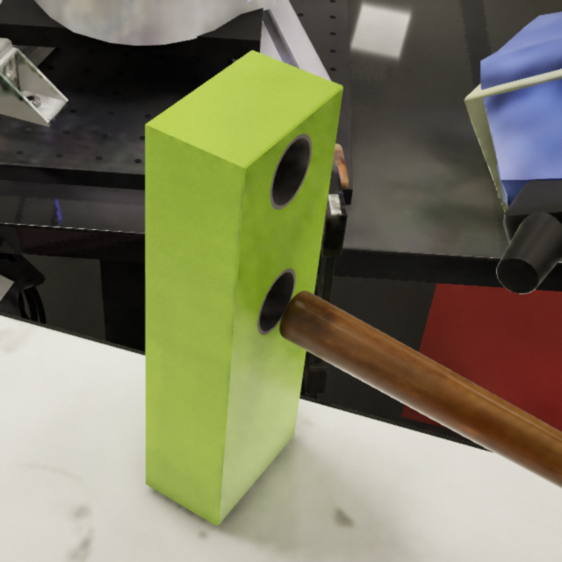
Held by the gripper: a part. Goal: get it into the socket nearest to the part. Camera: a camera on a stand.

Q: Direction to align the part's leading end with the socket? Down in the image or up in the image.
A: up
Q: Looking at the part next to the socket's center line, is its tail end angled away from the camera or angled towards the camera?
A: away
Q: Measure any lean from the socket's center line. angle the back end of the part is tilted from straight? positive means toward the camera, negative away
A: -2°
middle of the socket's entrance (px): (277, 301)
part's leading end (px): (289, 310)
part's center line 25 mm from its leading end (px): (358, 349)
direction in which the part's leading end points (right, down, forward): [-0.83, -0.46, 0.31]
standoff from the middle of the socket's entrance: 5.1 mm
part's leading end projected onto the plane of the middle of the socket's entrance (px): (275, 304)
